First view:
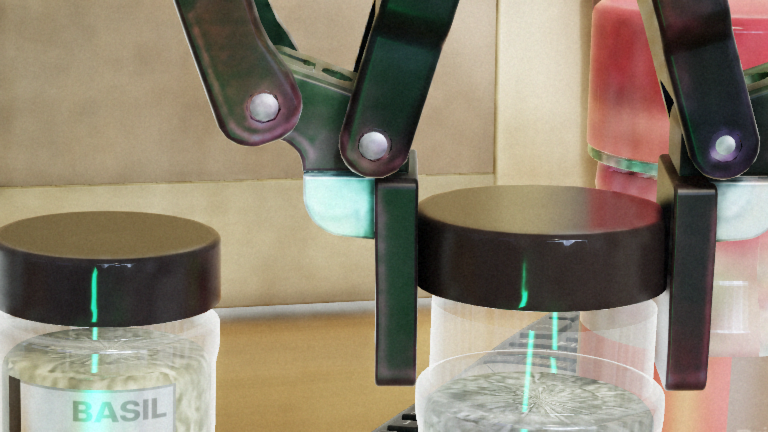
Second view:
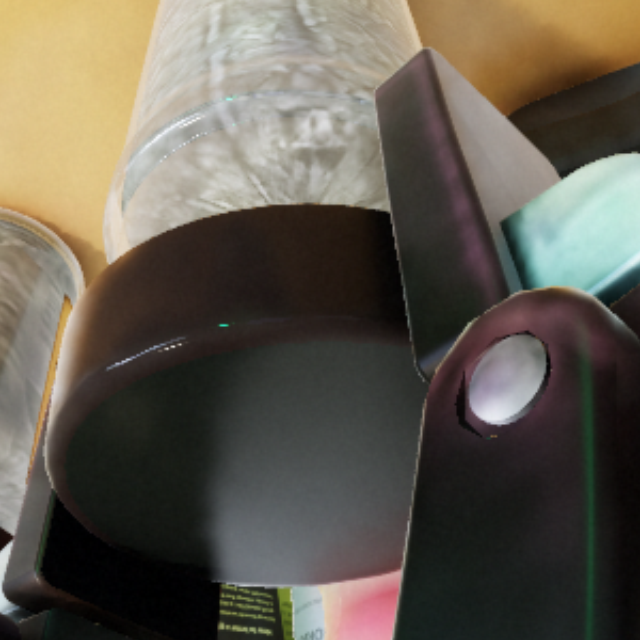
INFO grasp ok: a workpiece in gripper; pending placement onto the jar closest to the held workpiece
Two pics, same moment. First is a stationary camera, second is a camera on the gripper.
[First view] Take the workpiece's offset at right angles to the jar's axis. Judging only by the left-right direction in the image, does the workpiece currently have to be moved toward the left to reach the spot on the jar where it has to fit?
No

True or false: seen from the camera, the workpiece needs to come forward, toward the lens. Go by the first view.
False
